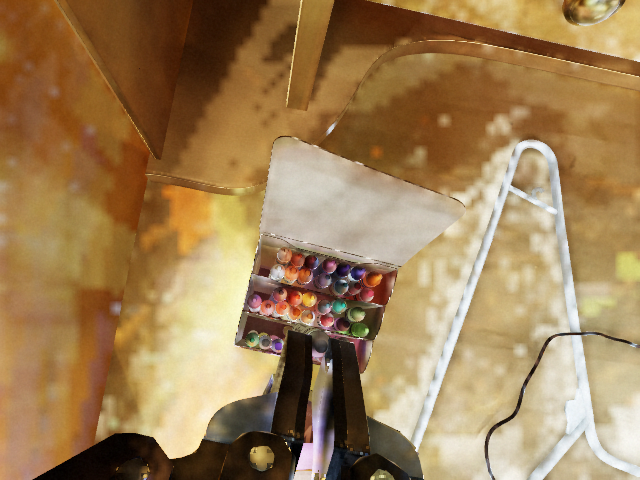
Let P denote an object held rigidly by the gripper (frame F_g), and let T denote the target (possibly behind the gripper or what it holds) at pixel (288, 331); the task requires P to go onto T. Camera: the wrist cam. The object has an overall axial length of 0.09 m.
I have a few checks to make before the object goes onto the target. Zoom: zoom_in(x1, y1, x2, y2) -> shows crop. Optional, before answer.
zoom_in(240, 280, 340, 380)
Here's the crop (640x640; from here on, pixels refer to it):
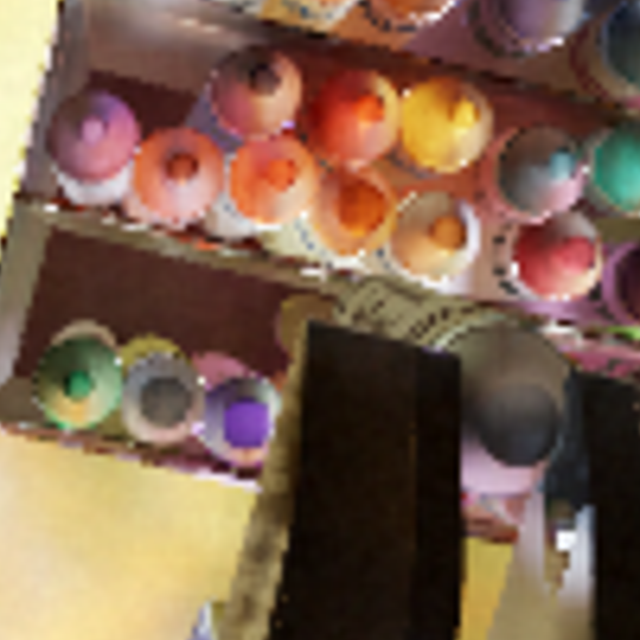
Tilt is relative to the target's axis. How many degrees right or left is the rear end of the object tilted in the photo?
2.3° left.
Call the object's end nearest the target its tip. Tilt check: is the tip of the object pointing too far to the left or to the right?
right
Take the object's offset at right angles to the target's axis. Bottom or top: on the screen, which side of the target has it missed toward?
top
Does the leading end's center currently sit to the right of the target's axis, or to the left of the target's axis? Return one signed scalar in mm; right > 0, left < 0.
-2.9
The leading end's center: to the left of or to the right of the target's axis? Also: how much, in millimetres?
left, 2.9 mm
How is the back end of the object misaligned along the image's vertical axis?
Tilted down
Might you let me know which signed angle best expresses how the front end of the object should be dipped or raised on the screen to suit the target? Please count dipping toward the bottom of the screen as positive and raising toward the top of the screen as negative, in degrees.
+1.6°
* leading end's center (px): (381, 325)
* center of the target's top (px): (309, 327)
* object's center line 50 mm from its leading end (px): (438, 366)
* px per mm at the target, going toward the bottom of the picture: 8.9
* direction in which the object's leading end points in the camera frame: [-0.11, 0.17, 0.98]
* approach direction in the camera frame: [-0.15, 0.20, 0.97]
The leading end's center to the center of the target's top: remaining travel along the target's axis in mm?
Unclear from nearly end-on: roughly 98 to 129 mm. A look from the side would settle it.
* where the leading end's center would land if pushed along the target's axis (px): (285, 310)
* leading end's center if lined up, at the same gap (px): (418, 352)
